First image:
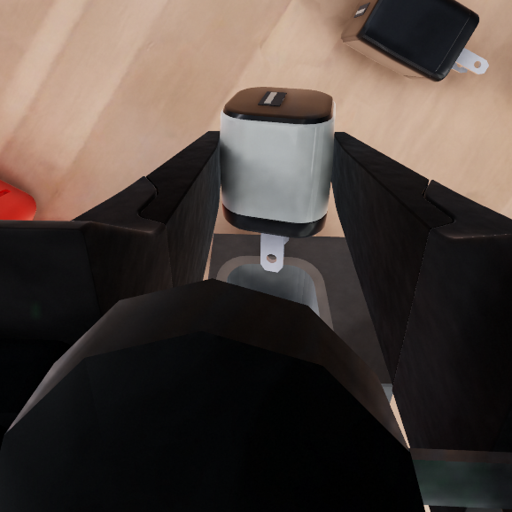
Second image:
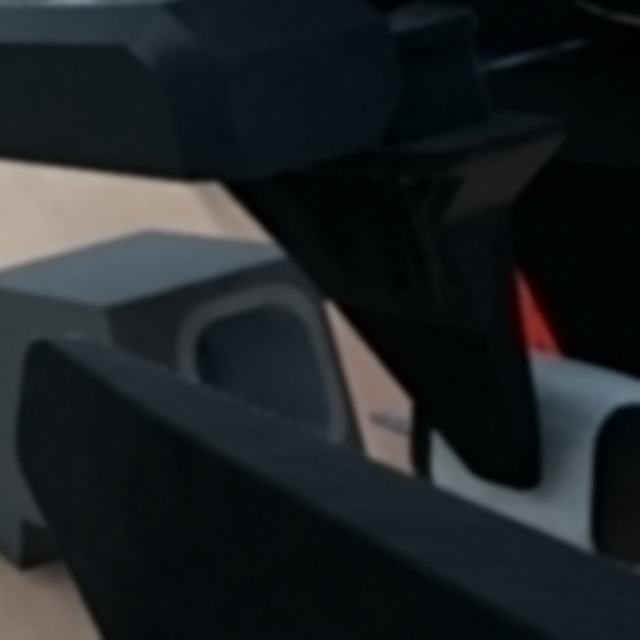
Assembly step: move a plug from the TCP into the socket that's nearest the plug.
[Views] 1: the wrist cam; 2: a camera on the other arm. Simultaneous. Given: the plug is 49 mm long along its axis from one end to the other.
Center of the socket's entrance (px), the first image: (271, 302)
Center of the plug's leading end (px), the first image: (275, 255)
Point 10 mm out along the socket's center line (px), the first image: (272, 282)
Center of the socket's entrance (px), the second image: (262, 385)
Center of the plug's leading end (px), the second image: (377, 384)
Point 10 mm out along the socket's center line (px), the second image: (303, 394)
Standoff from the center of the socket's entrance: 28.4 mm
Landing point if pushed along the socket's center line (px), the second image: (255, 360)
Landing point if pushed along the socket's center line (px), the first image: (271, 317)

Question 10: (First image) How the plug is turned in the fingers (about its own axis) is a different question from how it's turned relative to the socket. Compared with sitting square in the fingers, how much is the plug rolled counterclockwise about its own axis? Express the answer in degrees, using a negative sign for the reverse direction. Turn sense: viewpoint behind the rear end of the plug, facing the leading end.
-13

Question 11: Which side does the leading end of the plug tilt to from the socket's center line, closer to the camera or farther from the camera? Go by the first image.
Closer

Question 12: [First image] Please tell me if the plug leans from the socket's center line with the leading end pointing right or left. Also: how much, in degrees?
1° right

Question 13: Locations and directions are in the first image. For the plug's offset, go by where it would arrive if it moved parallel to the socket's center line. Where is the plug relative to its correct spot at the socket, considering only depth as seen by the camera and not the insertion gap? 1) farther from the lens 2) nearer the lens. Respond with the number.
2

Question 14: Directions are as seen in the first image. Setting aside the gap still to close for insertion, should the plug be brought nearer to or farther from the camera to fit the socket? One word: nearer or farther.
farther

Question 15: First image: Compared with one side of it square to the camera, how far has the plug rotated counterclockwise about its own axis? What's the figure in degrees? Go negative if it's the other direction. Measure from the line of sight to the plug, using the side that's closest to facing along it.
-8

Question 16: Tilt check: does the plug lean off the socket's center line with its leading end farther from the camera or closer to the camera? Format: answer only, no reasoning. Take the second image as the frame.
Closer

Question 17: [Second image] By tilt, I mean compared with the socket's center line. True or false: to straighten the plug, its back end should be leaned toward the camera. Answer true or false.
true
